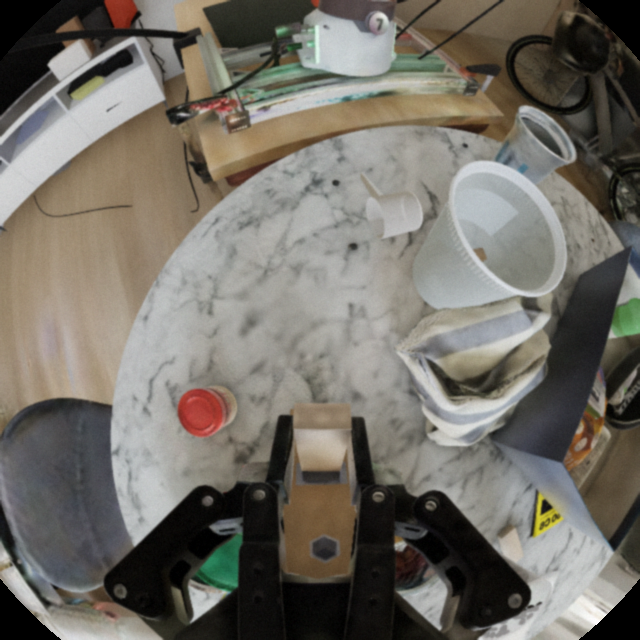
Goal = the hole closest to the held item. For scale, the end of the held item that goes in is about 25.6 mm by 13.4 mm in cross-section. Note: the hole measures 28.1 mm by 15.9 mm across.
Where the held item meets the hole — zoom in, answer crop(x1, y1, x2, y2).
crop(220, 350, 410, 540)
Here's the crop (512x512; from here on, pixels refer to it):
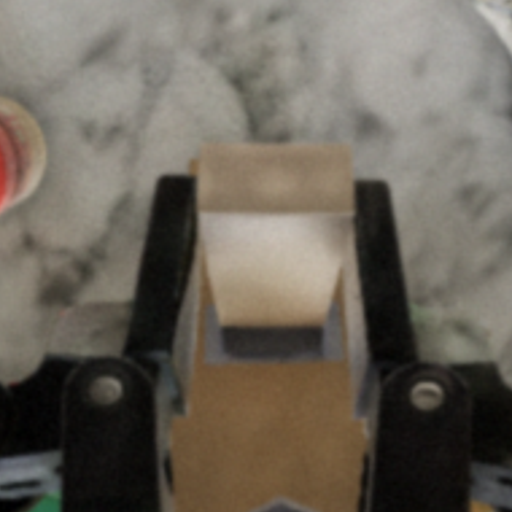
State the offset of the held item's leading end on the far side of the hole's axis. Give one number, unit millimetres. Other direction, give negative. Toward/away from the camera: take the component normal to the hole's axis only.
3
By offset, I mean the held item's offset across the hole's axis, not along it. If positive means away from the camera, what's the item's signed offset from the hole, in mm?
+3 mm
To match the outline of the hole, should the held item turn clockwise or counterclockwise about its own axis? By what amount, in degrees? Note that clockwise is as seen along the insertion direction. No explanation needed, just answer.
2° counterclockwise
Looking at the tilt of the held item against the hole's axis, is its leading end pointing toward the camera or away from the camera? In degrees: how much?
21° away
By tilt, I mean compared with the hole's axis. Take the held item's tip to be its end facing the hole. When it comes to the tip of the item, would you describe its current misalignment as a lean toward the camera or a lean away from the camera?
Away
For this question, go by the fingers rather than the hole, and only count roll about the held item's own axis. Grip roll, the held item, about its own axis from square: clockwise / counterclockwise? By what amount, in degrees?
1° counterclockwise
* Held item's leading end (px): [272, 302]
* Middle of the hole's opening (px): [273, 332]
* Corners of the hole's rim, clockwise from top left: [218, 309], [325, 306], [330, 355], [217, 358]
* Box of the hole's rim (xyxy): [217, 306, 330, 358]
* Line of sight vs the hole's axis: 35°
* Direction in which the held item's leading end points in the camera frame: [0.00, 0.70, 0.71]
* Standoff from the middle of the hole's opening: 10 mm
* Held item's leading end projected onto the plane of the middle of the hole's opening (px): [272, 324]
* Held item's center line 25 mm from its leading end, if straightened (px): [270, 237]
